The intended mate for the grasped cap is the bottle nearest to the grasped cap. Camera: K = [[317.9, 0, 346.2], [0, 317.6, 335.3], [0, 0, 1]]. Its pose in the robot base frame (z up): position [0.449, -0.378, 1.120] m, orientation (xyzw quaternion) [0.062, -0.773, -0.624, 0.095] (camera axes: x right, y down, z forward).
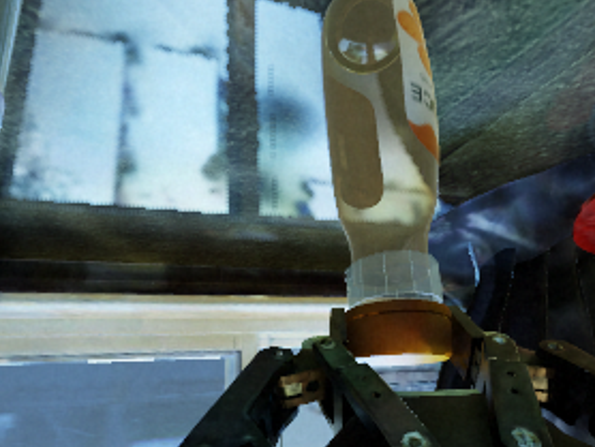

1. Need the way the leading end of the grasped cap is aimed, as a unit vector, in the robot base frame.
[-0.05, -0.01, -1.00]
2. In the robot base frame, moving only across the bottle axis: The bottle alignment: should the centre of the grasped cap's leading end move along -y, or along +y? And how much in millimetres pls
Can't tell exactly from this view: somewhere between 8 mm -y and 3 mm +y. A closer look or another angle would help.
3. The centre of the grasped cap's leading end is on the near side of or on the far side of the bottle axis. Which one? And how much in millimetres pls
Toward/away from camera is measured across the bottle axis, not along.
Hard to tell from this view: somewhere between 5 mm to the near side and 12 mm to the far side. A closer look or another angle would help.
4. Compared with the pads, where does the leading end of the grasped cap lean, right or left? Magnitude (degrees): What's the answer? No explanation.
Right, 1°
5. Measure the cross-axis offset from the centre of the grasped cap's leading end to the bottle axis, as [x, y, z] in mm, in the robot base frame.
[-0.2, 0.1, 0.0]
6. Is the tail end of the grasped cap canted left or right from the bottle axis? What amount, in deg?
Left, 3°
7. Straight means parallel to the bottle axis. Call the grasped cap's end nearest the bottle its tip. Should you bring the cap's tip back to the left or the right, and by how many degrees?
The left, 3°
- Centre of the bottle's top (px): (394, 308)
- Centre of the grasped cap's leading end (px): (394, 314)
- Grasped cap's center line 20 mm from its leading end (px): (396, 353)
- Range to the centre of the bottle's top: 16.5 cm
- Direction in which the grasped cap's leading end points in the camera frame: [-0.02, -0.98, 0.20]
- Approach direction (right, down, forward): [-0.07, -0.98, 0.20]
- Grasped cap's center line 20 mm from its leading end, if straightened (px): (398, 353)
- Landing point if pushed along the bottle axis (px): (394, 307)
